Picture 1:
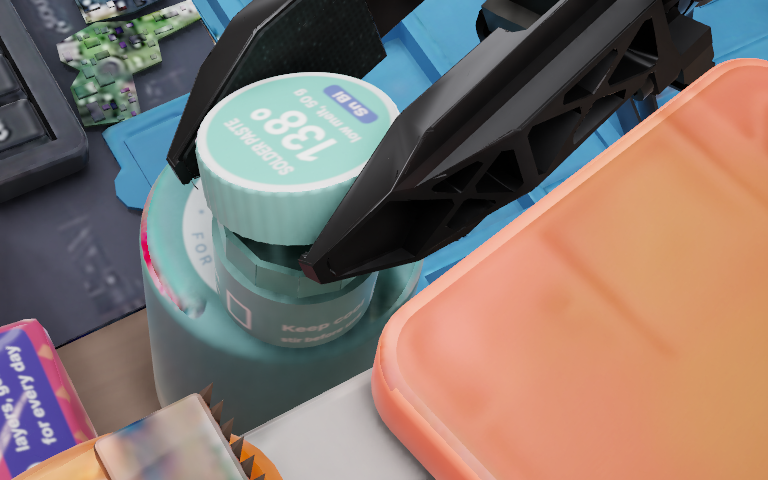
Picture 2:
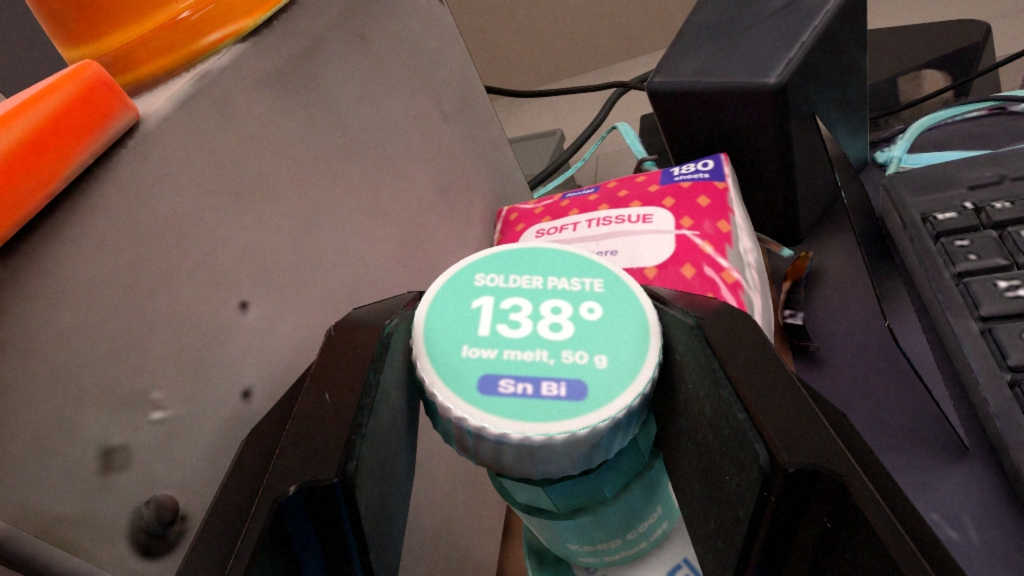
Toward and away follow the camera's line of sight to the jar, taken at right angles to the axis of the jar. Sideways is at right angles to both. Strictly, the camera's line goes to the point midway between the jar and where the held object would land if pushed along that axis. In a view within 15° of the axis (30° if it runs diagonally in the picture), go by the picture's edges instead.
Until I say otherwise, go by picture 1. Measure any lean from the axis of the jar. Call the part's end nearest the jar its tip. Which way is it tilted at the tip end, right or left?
right

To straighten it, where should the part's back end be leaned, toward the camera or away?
It should be leaned toward the camera.

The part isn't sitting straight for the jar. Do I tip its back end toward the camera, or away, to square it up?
Toward
